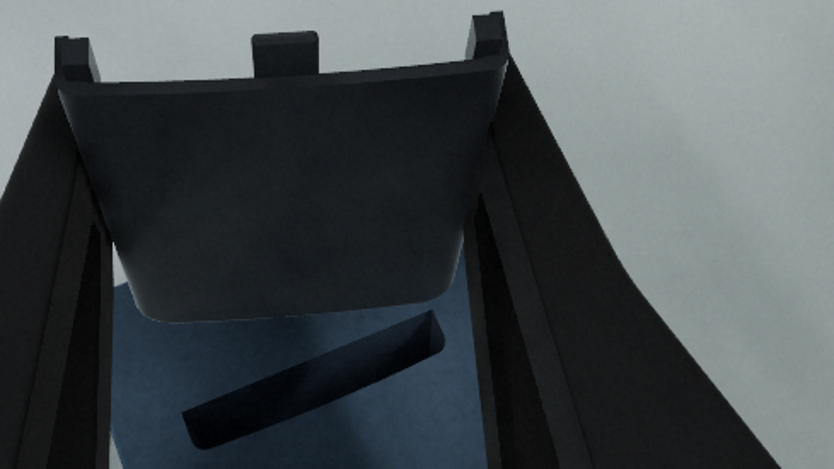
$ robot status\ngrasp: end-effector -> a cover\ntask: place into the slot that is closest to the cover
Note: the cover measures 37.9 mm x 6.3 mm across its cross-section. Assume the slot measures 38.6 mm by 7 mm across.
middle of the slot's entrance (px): (317, 381)
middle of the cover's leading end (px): (296, 295)
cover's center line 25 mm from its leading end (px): (292, 213)
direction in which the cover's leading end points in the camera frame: [-0.06, 0.44, 0.90]
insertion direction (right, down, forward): [-0.01, 0.42, 0.91]
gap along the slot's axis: 2.92 cm
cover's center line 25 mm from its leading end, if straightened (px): (279, 217)
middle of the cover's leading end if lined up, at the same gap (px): (304, 317)
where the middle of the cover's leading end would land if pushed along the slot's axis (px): (311, 362)
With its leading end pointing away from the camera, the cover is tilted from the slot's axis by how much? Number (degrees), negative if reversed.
-1
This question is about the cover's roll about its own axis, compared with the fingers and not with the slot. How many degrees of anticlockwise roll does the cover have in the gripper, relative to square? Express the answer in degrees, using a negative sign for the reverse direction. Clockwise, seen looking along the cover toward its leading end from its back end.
1
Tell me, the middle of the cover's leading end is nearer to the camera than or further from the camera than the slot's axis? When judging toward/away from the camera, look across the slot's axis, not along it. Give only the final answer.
further
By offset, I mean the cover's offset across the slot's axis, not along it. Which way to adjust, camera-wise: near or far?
Near.
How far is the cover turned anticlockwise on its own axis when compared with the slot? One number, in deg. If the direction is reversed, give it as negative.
-17
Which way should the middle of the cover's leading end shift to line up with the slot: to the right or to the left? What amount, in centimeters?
0.03 cm right
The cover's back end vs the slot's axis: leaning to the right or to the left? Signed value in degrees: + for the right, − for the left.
3
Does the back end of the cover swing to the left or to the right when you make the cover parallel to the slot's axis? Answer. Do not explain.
left
